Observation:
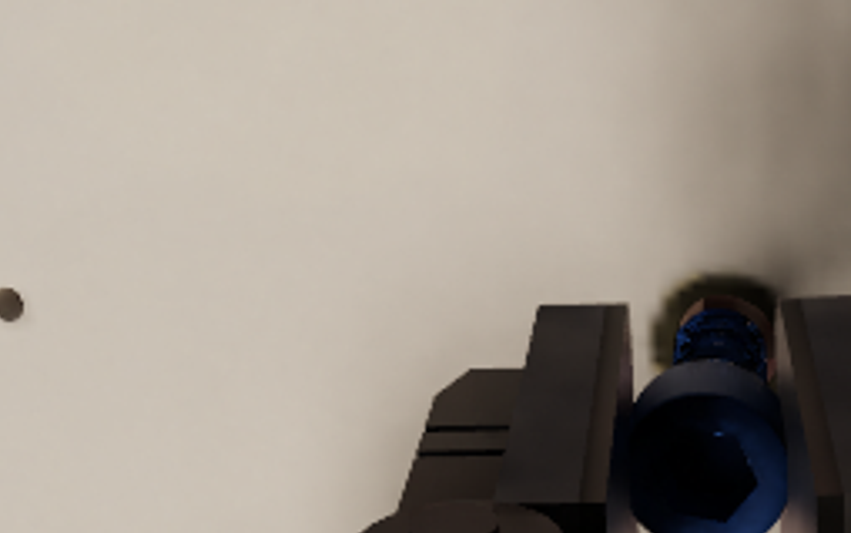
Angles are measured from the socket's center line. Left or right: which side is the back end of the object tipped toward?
Right
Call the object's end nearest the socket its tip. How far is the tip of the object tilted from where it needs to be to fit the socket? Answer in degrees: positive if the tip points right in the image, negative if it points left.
-10.8°
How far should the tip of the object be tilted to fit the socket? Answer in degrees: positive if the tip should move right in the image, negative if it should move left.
+10.8°
